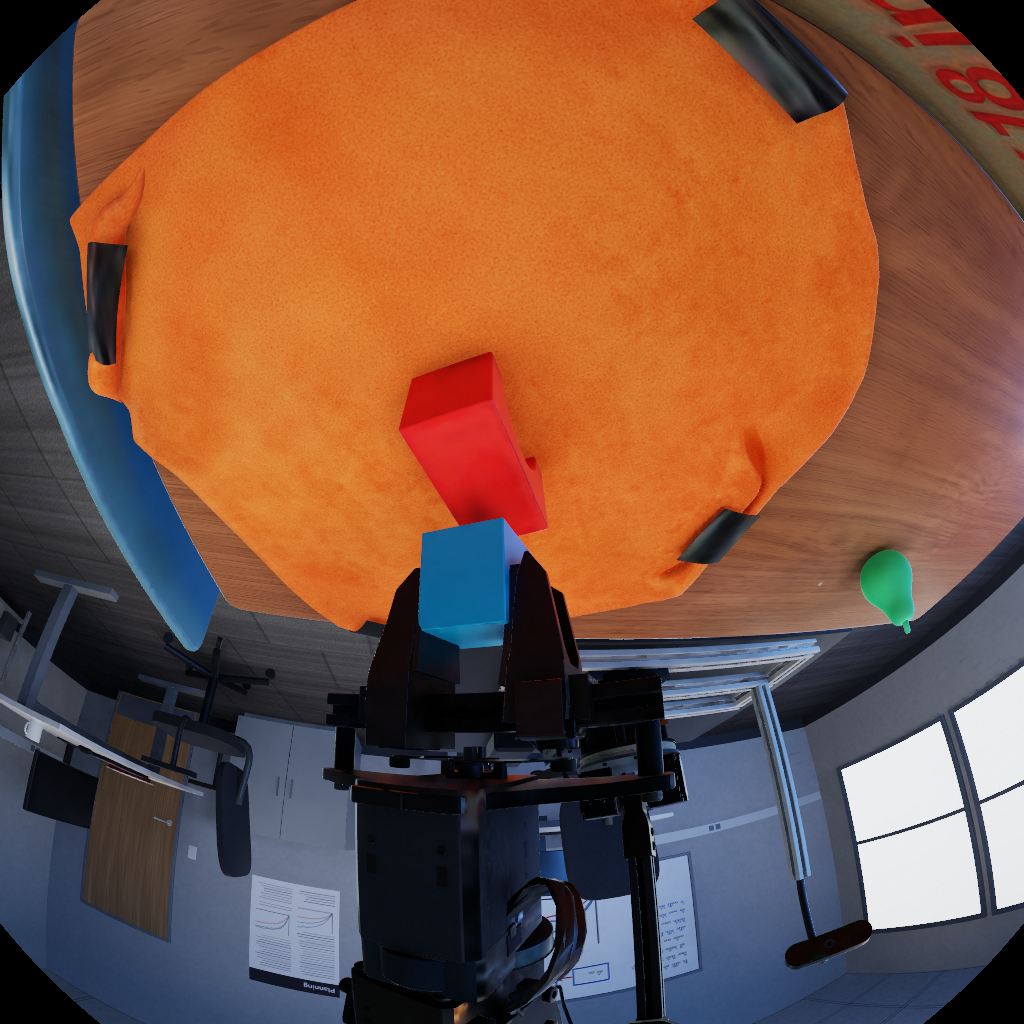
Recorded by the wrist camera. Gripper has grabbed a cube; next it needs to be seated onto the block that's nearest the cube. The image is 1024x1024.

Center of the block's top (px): x=480, y=485
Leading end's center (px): x=479, y=544
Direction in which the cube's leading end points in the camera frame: [-0.03, -0.89, 0.46]
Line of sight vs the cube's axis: 66 degrees
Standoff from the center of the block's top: 15 mm
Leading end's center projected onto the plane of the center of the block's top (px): x=480, y=509
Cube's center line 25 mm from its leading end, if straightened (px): x=479, y=614

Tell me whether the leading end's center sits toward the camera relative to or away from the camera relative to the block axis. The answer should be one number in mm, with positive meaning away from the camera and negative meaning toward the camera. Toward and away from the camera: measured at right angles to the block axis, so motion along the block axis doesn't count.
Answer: 11

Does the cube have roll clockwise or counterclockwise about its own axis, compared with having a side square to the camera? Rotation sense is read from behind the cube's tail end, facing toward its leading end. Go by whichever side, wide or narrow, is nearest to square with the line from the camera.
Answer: Counterclockwise

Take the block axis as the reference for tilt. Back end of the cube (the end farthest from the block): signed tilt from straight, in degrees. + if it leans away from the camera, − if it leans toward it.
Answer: 15°

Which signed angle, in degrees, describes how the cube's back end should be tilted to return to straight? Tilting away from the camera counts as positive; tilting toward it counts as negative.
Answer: -15°
